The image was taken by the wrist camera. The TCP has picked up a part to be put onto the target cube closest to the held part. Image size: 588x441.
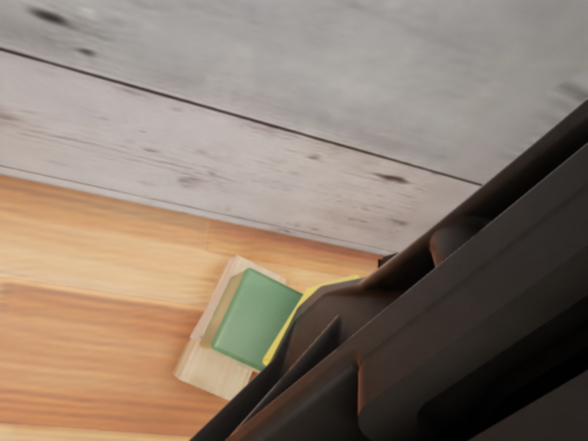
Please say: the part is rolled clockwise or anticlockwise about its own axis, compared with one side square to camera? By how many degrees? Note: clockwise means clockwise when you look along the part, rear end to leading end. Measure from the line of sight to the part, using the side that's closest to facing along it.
clockwise, 35°

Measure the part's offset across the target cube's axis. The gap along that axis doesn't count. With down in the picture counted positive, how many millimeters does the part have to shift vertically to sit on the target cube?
-7.4 mm

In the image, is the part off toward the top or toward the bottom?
Bottom

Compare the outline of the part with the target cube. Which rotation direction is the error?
Clockwise

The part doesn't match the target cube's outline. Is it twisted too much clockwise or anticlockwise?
clockwise

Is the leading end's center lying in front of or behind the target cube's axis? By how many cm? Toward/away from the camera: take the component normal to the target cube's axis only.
behind, 1.43 cm

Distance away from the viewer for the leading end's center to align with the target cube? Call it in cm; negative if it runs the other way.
-1.43

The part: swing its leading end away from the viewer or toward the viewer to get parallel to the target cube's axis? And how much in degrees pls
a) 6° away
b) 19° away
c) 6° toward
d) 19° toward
a

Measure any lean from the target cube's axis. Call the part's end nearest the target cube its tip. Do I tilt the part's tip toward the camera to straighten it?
No.

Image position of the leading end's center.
x=318, y=348

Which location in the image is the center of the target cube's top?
x=267, y=323

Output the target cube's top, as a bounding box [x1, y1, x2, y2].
[209, 265, 319, 383]

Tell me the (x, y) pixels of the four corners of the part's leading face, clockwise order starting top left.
x=308, y=285, x=369, y=336, x=329, y=415, x=260, y=362

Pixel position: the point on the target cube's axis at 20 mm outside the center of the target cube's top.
x=286, y=322

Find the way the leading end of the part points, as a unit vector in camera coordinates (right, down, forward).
[-0.42, 0.25, 0.87]

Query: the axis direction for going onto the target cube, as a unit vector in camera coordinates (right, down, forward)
[-0.33, 0.22, 0.92]

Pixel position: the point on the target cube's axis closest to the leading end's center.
x=276, y=323
